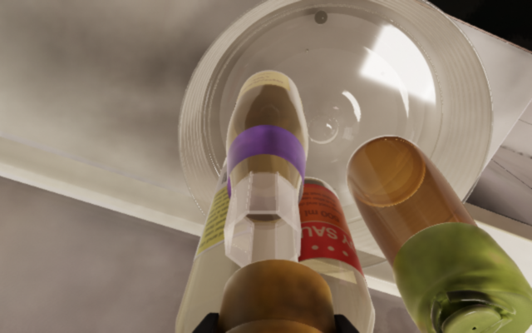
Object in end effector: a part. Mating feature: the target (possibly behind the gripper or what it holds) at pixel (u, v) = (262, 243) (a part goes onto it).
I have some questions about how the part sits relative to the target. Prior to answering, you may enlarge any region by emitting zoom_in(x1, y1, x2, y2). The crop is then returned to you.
zoom_in(170, 123, 380, 333)
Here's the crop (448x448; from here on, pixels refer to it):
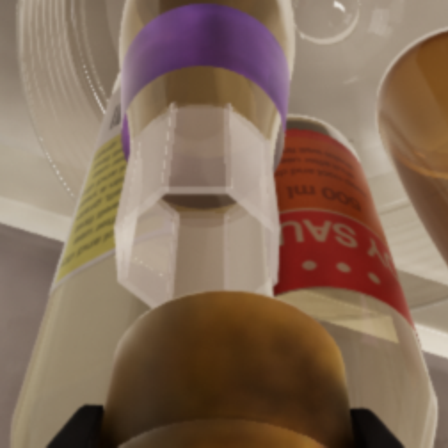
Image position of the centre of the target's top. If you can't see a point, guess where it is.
(197, 256)
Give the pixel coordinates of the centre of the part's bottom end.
(227, 371)
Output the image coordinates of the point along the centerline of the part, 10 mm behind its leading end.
(226, 431)
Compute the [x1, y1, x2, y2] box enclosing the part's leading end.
[113, 286, 343, 443]
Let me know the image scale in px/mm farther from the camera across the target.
5.0
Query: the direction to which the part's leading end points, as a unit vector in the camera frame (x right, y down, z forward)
[0.04, -0.51, 0.86]
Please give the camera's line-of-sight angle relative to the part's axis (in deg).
51
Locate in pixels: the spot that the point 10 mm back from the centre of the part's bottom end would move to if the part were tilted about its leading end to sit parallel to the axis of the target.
(228, 427)
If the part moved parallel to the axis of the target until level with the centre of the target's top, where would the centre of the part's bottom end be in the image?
(227, 296)
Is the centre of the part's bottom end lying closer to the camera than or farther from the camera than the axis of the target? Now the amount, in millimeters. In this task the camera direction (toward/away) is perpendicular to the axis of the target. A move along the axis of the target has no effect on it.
8.1 mm farther
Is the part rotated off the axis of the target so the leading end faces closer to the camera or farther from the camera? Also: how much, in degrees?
5 deg closer
